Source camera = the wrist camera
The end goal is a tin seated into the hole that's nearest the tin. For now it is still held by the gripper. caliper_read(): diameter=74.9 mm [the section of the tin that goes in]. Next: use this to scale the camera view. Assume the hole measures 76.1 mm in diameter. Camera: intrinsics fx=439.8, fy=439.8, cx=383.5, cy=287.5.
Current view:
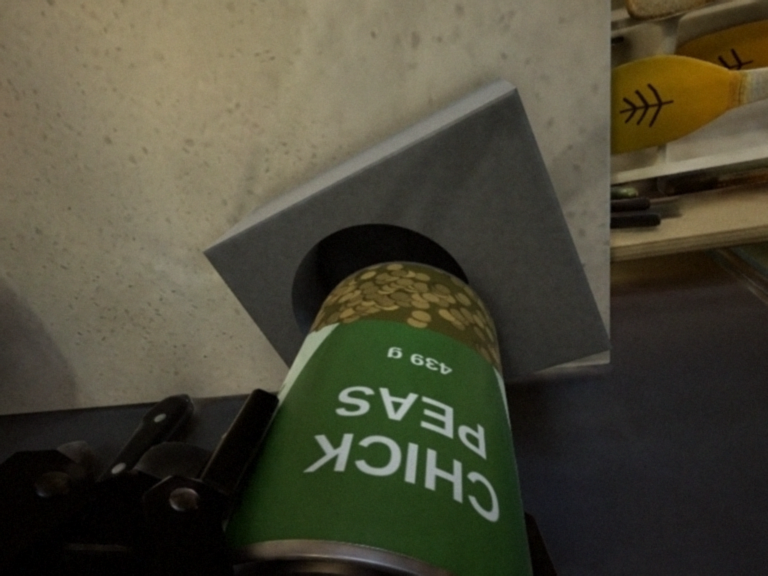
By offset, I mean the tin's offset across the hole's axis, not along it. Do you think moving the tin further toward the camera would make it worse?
No

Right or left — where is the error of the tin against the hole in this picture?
Right

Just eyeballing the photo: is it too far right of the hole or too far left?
It's too far right.

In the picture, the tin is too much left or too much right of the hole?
Too much right
